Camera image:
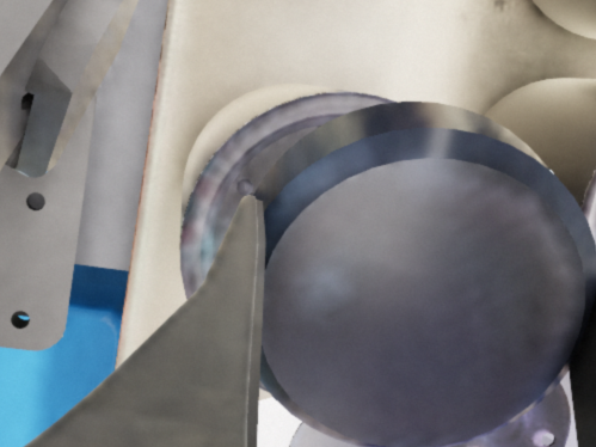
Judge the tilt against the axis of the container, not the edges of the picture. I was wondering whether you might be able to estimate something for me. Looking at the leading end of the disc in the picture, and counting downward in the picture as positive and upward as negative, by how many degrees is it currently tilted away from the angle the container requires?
-13.6°
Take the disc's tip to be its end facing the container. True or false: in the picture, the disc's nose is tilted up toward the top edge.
True
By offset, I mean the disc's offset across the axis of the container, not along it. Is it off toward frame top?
Yes
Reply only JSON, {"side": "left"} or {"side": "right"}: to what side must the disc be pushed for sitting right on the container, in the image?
{"side": "left"}
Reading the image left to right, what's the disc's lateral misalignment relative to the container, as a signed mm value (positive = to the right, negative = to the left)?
+3 mm
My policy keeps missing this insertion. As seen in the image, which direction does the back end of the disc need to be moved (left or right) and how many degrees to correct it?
Right, 4.4 degrees
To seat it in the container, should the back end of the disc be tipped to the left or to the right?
right
